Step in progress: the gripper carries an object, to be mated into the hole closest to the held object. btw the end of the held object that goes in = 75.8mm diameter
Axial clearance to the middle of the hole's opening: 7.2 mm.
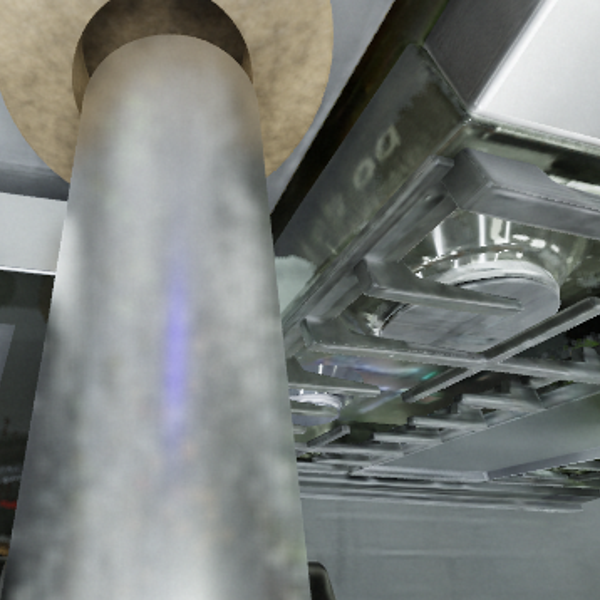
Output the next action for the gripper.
Swing the object's rear end 8.8 degrees towards the camera, pivoting on its leading end. Shift the object 3.7 mm left and 7.9 mm towards the camera. Then slide it straight in.

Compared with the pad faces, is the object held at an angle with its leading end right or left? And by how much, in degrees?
left, 0.2 degrees

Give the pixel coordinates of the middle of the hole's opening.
[162, 94]

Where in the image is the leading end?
[170, 121]

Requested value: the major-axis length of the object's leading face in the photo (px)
173 px

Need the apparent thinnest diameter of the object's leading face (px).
149 px

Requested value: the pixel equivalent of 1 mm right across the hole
2.3

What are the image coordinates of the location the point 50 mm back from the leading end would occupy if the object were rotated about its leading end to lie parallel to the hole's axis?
[170, 199]

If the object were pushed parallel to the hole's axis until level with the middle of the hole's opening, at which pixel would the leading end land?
[170, 112]
